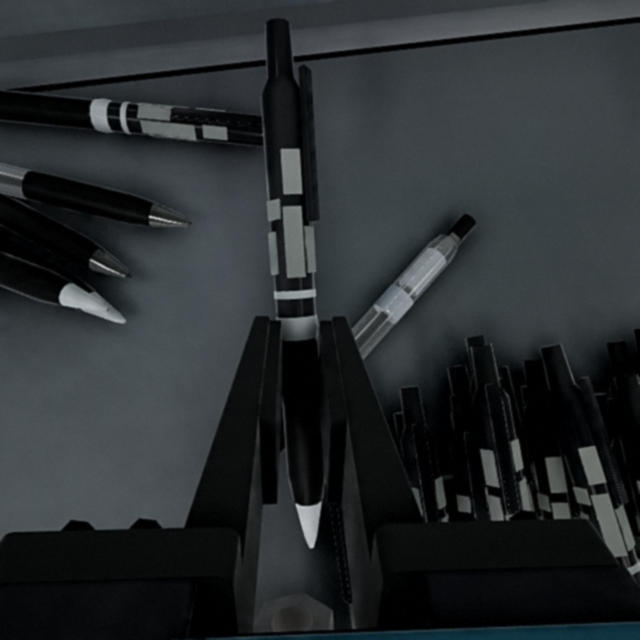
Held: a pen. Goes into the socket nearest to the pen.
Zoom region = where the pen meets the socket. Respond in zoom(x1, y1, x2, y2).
zoom(200, 340, 500, 640)
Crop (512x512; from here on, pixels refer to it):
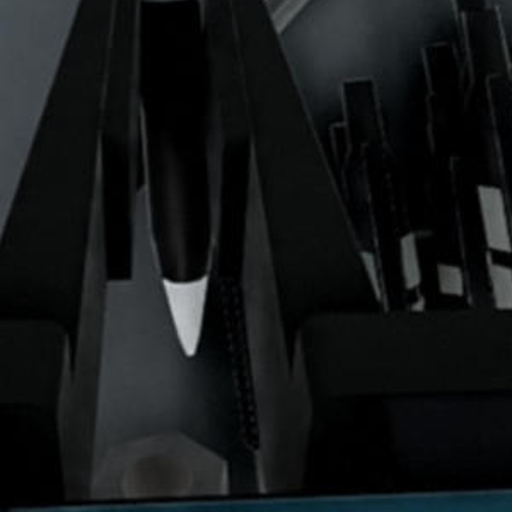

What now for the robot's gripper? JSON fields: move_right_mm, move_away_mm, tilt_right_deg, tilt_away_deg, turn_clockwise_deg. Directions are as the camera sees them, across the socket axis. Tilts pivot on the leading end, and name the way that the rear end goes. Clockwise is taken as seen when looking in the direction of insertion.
{"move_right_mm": -6.7, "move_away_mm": -7.0, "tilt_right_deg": 1, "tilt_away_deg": 0, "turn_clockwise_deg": 0}

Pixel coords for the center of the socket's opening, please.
[157, 480]

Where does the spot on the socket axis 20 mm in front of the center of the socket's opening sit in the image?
[150, 367]

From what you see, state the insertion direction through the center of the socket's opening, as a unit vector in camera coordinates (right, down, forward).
[0.05, 0.99, 0.12]

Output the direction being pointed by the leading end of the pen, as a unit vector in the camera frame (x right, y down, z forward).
[0.06, 0.99, 0.12]

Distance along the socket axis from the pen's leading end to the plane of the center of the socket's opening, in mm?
17 mm

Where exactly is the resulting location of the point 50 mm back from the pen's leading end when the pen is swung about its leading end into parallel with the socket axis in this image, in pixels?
[174, 67]

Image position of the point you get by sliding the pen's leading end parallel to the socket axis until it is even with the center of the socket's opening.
[195, 445]
